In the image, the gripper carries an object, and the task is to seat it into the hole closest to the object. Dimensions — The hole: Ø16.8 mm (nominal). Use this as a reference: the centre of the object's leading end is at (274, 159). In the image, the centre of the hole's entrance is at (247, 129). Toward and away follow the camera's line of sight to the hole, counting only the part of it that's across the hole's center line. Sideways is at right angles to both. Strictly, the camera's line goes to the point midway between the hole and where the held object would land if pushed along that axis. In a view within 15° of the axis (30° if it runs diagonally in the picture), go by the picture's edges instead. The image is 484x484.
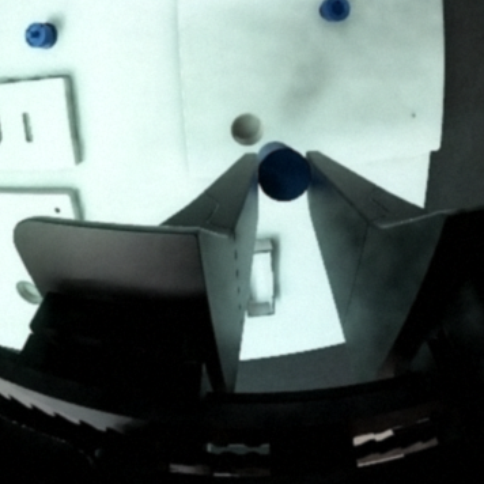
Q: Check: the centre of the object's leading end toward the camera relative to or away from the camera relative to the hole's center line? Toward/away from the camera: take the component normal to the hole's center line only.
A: Away
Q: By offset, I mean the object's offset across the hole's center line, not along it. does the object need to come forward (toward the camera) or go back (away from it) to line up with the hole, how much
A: forward, 11.2 mm
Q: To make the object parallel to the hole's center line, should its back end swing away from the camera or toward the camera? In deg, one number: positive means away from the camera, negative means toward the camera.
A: 14.6
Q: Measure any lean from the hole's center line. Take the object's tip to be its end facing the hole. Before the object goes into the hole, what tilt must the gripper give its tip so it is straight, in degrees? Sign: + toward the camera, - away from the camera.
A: +14.6°
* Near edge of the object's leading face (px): (266, 143)
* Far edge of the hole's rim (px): (255, 143)
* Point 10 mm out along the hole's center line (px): (250, 134)
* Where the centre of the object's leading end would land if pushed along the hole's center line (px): (265, 144)
